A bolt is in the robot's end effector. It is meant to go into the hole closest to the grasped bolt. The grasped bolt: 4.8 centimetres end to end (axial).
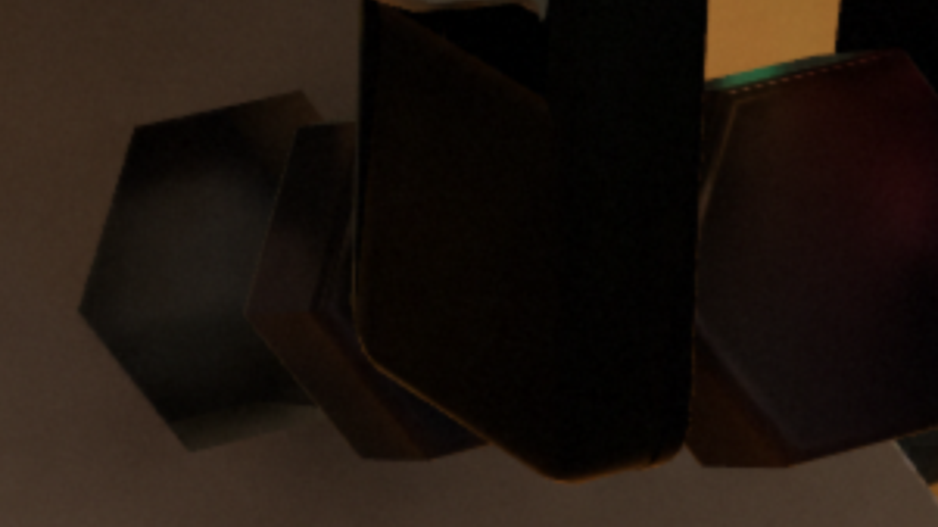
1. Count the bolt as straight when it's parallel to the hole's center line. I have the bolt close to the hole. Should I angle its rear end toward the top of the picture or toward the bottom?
Bottom
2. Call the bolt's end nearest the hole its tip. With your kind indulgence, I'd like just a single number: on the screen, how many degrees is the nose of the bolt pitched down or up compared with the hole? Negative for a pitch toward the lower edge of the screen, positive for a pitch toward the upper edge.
-3°
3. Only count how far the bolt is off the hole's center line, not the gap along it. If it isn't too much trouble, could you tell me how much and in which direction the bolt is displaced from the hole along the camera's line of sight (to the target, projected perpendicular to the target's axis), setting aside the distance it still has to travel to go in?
0.6 mm away from the camera
